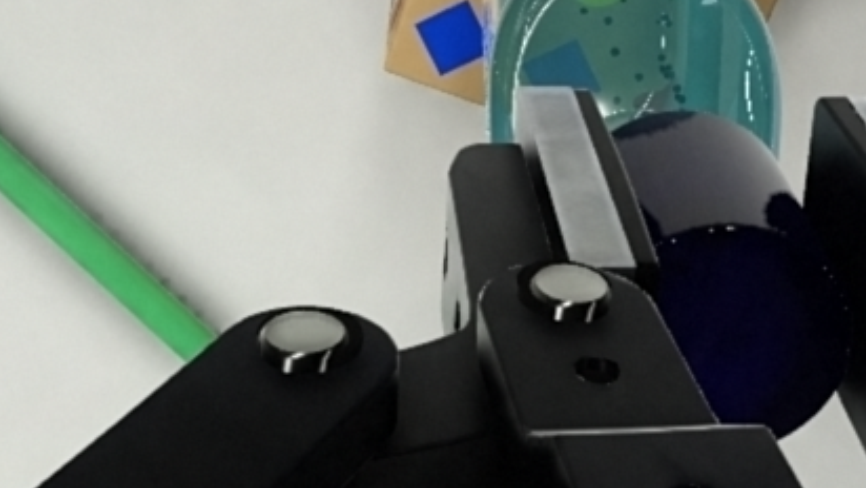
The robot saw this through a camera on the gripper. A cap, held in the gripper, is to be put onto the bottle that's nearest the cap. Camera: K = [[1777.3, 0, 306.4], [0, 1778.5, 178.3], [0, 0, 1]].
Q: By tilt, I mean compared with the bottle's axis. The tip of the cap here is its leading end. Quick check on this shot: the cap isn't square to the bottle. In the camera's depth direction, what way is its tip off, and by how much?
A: Toward the camera, 7°
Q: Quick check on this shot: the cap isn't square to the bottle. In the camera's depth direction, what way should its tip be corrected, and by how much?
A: Away from the camera, 7°
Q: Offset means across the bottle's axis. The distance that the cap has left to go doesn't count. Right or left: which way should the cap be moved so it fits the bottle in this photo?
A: left
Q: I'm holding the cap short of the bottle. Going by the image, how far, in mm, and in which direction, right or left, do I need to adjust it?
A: 2 mm, left
